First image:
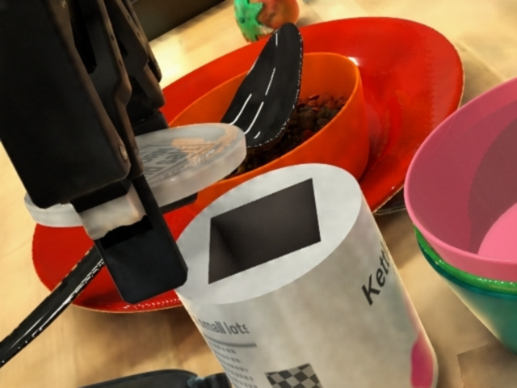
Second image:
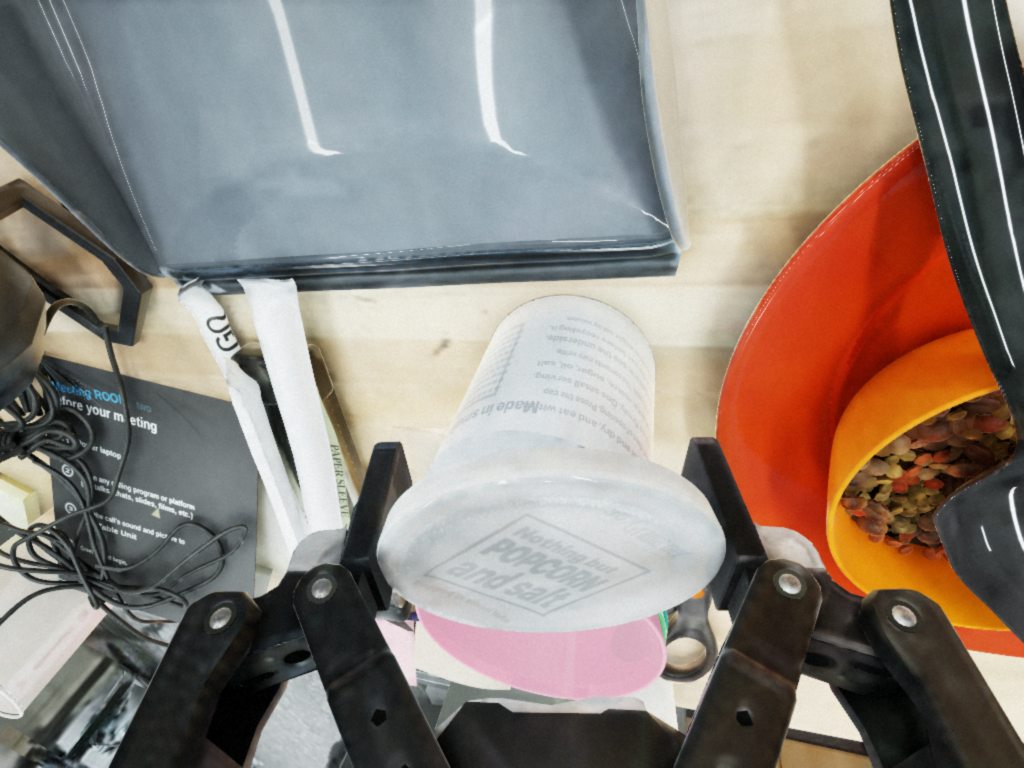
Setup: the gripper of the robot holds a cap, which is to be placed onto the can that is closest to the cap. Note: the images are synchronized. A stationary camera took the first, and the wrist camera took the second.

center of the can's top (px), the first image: (262, 228)
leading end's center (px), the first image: (139, 181)
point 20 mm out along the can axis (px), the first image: (237, 184)
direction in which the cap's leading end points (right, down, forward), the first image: [0.26, 0.92, 0.30]
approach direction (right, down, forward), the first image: [0.41, 0.77, 0.49]
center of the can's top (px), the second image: (532, 518)
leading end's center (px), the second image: (547, 543)
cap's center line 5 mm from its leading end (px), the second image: (548, 563)
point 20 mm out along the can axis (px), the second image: (518, 571)
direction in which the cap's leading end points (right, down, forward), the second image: [0.00, -0.73, 0.69]
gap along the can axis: 32 mm
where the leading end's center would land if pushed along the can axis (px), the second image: (567, 452)
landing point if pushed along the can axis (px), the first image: (181, 248)

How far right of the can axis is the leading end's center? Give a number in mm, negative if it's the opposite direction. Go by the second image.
6

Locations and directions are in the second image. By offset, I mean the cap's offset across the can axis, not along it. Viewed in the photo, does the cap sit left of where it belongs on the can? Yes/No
No

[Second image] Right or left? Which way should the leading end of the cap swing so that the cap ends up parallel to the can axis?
right

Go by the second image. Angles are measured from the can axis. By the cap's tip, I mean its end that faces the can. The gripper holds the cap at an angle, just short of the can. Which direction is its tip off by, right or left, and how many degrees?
Left, 14 degrees

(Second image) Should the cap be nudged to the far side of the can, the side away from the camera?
Yes

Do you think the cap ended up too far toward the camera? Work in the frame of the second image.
Yes

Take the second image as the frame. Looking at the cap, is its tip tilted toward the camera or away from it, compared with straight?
toward

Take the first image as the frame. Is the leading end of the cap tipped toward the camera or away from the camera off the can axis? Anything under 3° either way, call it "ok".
toward

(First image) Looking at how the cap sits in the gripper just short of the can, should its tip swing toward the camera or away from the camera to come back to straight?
Its tip should swing 11° away from the camera.
